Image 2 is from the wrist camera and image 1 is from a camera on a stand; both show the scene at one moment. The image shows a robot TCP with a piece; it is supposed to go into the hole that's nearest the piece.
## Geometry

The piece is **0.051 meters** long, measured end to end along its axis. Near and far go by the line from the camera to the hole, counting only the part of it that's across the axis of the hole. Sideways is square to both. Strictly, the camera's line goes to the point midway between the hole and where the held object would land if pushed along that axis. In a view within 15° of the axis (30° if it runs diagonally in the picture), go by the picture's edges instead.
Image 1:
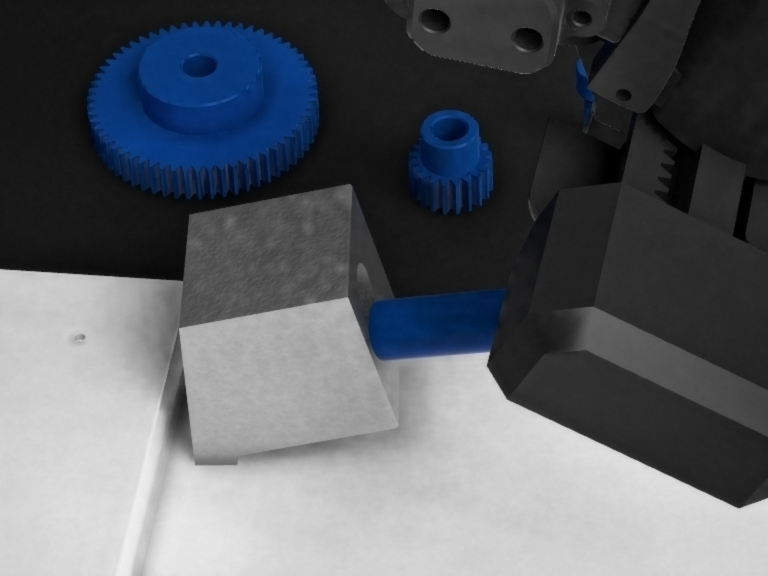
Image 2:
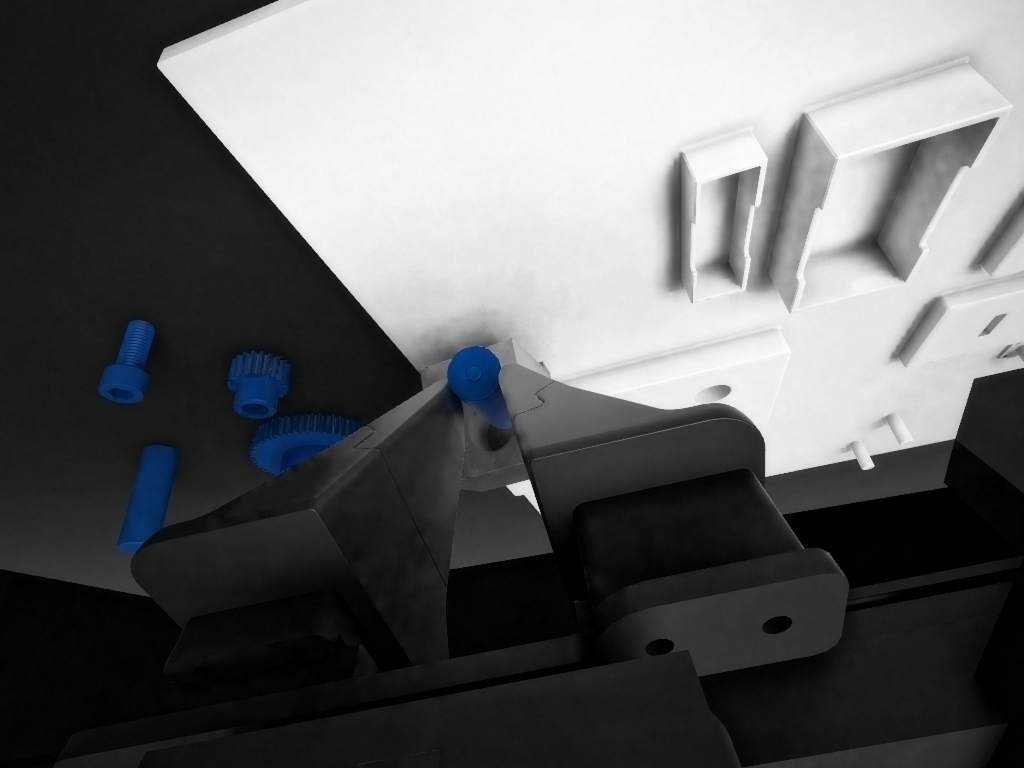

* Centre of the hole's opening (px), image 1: x=367, y=299
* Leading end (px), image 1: x=378, y=330
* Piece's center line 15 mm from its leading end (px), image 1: x=437, y=325
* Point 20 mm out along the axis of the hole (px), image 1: x=449, y=284
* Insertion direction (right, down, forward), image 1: [-0.96, 0.18, 0.20]
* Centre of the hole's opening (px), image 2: x=490, y=426
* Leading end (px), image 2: x=504, y=408
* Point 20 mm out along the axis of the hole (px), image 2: x=466, y=416
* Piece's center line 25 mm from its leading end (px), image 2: x=491, y=393
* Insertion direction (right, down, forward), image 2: [0.34, 0.24, 0.91]
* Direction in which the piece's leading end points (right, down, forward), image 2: [0.14, 0.23, 0.96]
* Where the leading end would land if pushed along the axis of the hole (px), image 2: x=505, y=409
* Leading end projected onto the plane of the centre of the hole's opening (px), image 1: x=371, y=332
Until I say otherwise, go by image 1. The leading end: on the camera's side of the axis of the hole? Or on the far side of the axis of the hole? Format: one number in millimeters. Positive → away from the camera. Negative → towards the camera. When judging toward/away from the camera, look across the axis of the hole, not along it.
-1.8
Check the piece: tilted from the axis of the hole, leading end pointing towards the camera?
No
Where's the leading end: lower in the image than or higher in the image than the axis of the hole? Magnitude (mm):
7.7 mm lower
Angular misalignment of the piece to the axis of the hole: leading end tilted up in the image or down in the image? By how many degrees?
5° up
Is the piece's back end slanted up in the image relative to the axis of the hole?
No
